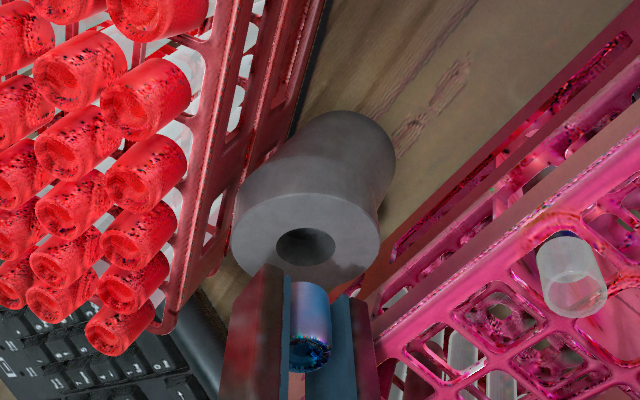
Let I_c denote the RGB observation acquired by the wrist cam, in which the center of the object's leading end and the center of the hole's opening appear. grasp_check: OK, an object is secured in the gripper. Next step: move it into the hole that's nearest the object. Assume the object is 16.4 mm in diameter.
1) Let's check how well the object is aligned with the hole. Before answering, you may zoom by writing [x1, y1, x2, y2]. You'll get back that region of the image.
[180, 160, 420, 400]
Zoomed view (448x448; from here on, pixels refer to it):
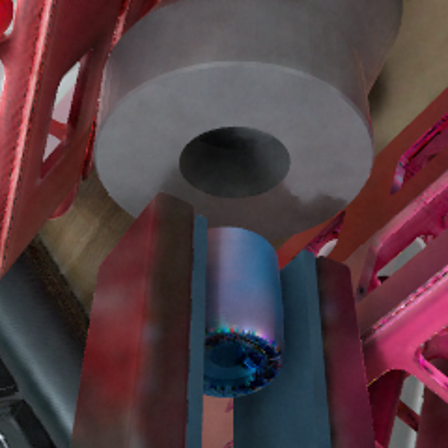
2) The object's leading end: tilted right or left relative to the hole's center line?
left
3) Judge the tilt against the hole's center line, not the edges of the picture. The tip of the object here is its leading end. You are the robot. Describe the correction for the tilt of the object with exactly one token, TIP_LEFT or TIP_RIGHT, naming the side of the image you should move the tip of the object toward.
TIP_RIGHT
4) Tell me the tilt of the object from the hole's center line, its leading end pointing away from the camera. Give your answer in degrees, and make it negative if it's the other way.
10
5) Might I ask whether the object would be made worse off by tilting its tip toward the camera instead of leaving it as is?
No
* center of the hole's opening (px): (234, 163)
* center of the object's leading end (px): (223, 265)
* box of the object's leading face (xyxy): [168, 225, 278, 302]
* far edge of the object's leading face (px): (224, 302)
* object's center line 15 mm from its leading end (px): (228, 345)
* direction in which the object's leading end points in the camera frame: [-0.07, -0.58, 0.81]
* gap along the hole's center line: 20 mm
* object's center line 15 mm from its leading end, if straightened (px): (223, 356)
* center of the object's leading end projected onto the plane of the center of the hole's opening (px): (223, 164)
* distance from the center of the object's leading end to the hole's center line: 2 mm
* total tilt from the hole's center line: 10°
